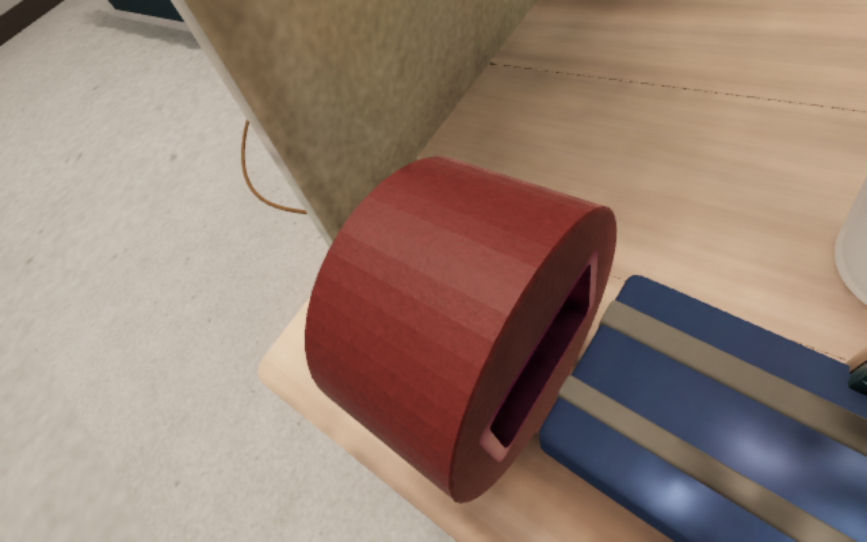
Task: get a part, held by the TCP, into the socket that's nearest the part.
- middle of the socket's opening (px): (547, 358)
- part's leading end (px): (581, 361)
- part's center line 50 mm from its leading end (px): (765, 463)
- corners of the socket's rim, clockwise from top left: (591, 258), (589, 309), (506, 450), (487, 427)
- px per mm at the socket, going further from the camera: 0.7
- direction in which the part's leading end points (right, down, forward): [-0.79, -0.43, 0.44]
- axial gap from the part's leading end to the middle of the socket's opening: 9.3 mm
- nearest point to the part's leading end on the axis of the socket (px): (574, 373)
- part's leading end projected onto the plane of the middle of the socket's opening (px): (553, 346)

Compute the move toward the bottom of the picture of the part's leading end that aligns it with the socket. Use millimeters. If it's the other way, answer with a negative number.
4.3

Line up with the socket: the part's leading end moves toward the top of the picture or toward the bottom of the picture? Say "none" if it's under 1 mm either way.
down

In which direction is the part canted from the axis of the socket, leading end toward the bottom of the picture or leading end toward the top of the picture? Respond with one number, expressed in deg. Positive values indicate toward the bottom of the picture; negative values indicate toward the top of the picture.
-2

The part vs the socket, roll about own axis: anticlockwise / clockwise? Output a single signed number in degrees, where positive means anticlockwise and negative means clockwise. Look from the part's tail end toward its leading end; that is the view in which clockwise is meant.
1

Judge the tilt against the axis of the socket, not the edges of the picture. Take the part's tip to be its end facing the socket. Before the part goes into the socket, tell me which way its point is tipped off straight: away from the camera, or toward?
Toward

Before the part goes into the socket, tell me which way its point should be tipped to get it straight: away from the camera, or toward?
Away

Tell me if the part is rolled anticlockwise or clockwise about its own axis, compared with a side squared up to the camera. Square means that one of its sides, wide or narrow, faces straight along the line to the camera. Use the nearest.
clockwise
